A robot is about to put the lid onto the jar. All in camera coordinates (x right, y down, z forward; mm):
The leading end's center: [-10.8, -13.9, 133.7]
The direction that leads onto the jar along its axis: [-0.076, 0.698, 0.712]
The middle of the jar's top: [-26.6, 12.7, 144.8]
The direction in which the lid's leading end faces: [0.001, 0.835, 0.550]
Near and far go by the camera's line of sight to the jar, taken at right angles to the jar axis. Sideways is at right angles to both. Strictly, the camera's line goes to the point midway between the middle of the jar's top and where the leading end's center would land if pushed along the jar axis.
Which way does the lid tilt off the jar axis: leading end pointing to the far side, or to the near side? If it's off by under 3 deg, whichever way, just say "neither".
Near side
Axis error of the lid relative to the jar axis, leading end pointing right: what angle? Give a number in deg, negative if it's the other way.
3
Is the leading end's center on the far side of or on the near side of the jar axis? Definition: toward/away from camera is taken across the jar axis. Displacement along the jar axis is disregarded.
Far side
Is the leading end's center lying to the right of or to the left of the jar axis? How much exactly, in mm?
Right, 14.9 mm
